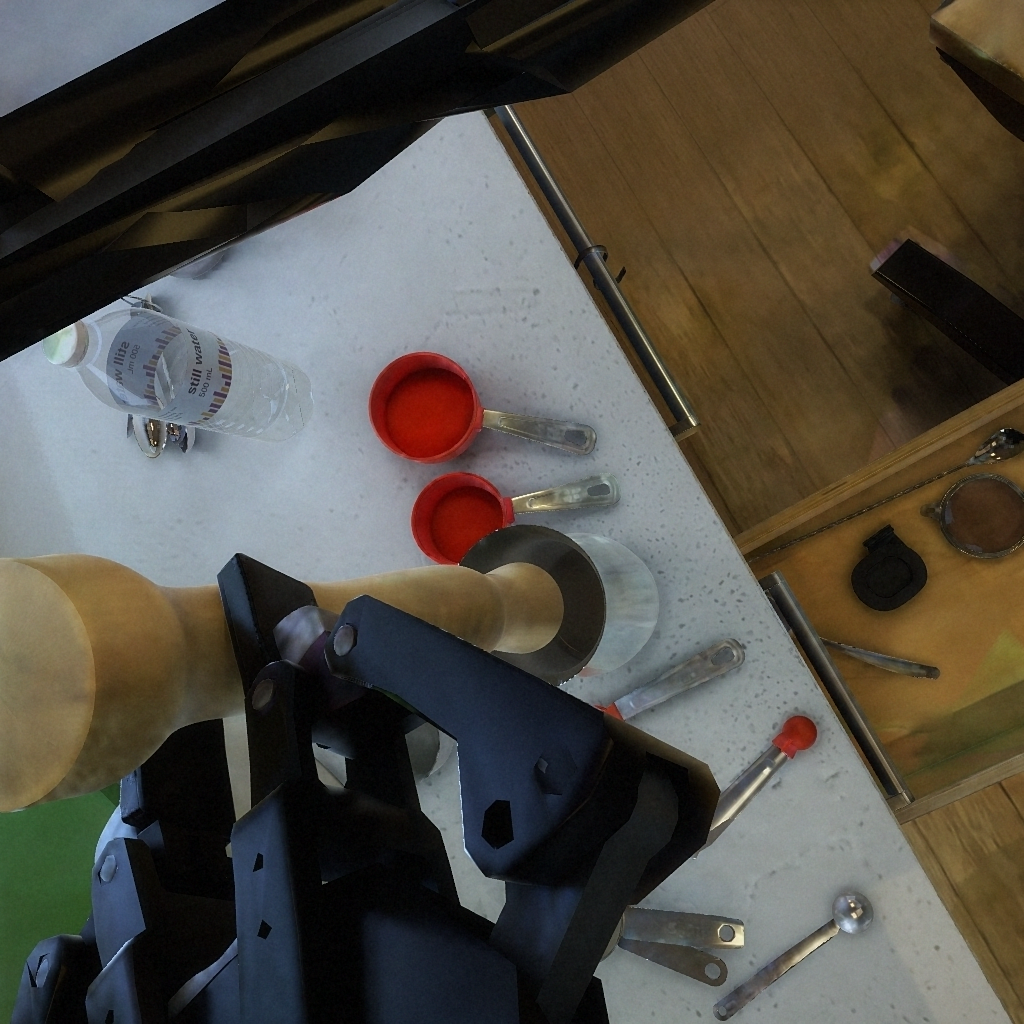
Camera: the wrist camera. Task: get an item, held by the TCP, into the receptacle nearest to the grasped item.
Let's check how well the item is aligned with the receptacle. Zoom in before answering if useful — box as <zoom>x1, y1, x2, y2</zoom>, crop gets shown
<zoom>360, 430, 690, 760</zoom>
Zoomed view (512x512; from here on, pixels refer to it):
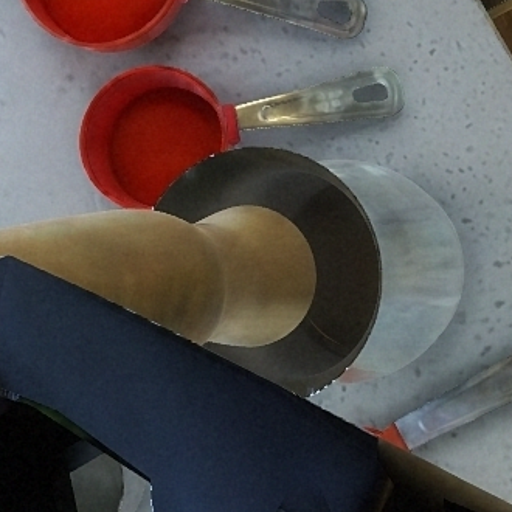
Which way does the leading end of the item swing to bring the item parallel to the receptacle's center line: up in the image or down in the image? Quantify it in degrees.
down, 1.6°
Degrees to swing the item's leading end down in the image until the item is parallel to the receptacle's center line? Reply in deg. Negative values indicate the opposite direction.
1.6
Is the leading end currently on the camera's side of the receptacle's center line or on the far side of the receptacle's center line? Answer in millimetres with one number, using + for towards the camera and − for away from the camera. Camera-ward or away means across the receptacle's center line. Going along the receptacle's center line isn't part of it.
-0.1
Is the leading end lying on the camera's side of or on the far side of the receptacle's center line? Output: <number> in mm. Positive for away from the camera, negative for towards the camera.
0.1
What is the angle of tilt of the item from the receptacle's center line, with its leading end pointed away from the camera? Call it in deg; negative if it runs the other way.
1.6
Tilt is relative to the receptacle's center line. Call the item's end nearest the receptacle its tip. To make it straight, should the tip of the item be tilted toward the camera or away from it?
The tip should be tilted 1.6° toward the camera.
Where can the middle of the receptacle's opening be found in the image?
(255, 275)
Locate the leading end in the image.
(249, 275)
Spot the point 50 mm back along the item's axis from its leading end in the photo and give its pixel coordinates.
(196, 283)
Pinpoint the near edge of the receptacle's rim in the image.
(381, 267)
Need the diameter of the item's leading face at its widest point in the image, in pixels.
139 px
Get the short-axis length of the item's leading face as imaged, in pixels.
132 px
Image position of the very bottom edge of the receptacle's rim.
(263, 405)
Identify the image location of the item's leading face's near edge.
(316, 271)
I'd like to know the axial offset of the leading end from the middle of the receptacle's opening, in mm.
5.7 mm
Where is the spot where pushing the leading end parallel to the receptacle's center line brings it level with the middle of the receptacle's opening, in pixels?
(255, 275)
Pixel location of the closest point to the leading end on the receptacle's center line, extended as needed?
(250, 275)
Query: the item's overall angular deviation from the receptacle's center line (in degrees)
2.2°
